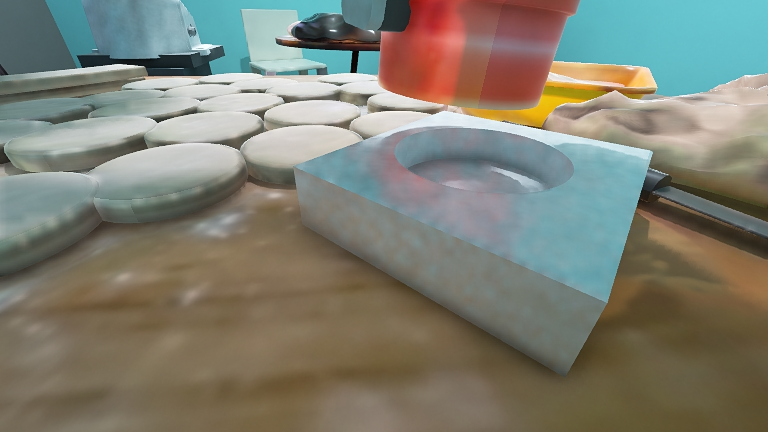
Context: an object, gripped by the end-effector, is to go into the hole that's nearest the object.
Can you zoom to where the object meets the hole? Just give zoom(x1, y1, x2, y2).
zoom(300, 0, 650, 350)
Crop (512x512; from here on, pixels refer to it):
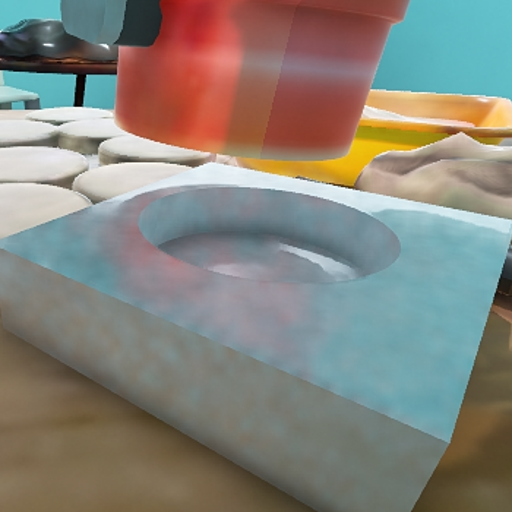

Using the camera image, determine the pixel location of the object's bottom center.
(227,132)

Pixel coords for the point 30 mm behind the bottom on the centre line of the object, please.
(252,5)

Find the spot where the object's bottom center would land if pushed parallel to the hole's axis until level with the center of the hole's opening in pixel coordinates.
(218,204)

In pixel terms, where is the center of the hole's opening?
(261,224)

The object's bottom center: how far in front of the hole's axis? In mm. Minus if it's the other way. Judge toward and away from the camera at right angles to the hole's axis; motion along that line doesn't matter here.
-14

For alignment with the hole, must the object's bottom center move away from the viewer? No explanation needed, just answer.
No

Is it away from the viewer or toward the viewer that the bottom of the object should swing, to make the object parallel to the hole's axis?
Away

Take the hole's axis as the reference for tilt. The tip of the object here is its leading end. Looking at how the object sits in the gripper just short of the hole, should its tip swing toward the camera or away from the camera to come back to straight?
Its tip should swing 2° away from the camera.

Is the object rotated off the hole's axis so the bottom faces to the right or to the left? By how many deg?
Left, 4°

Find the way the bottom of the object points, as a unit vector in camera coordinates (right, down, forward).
[-0.09, 0.85, 0.53]

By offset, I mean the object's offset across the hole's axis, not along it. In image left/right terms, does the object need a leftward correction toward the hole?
No

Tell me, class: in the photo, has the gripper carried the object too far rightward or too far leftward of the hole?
It has carried it too far leftward.
